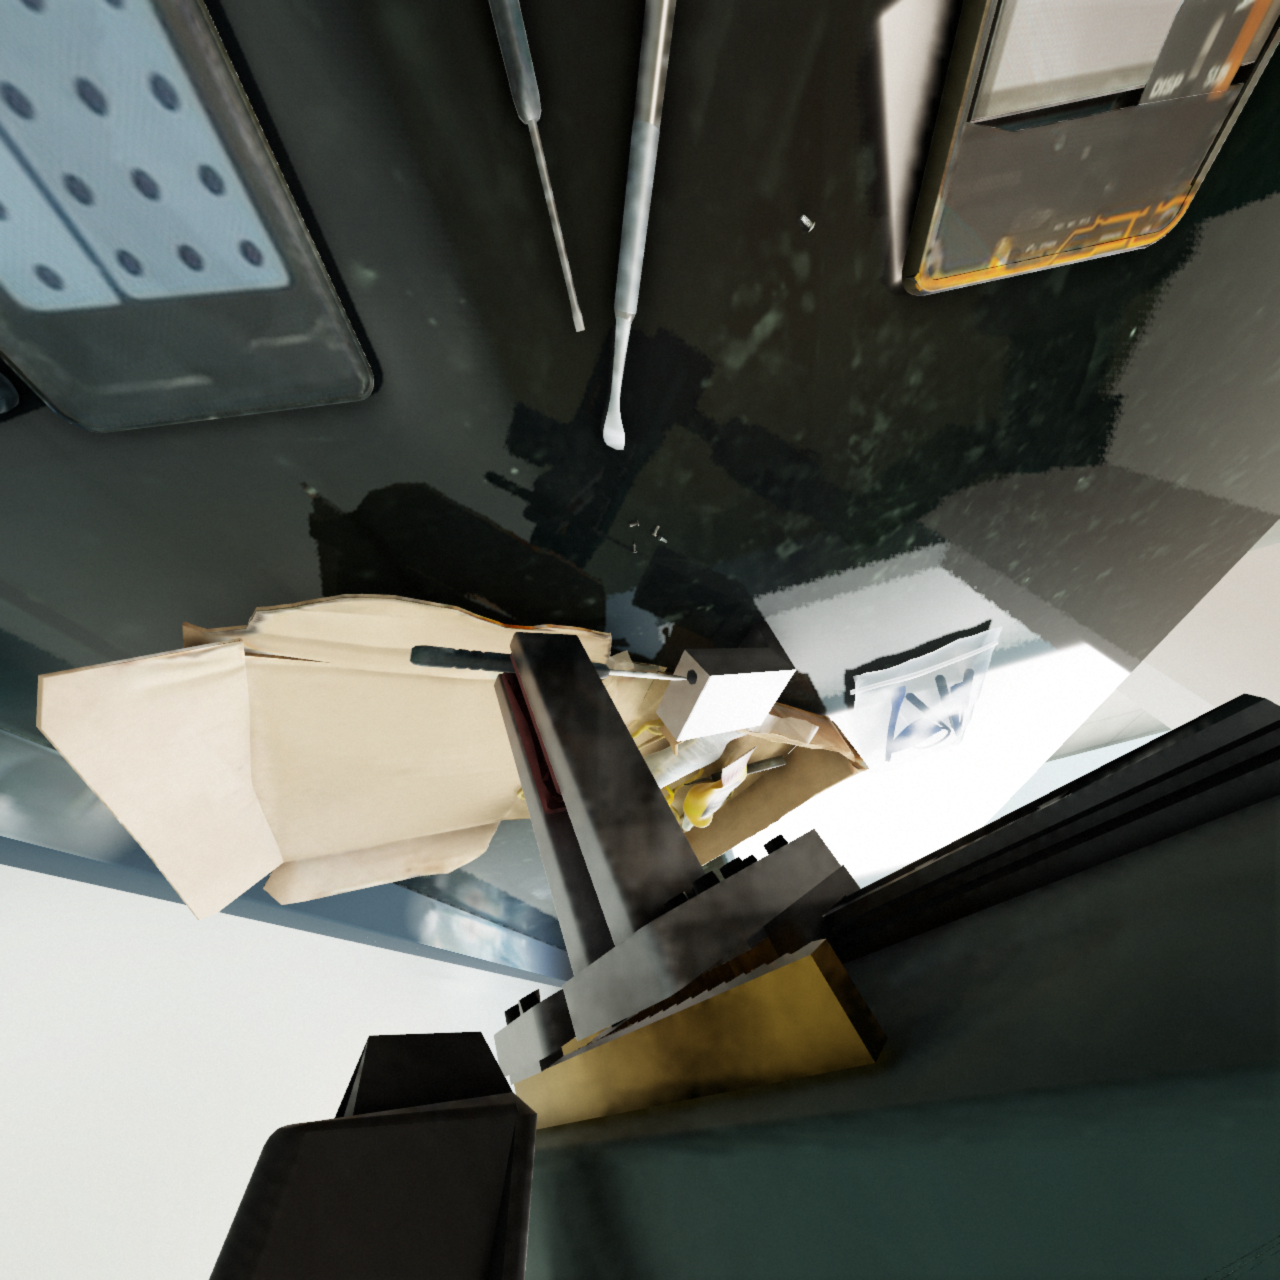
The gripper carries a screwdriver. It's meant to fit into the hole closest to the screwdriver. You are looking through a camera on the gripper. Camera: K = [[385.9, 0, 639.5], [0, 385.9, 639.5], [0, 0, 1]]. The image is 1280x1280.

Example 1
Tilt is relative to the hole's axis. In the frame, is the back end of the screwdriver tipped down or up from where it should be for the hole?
up
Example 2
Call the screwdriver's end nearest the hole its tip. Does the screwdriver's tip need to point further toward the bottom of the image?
No
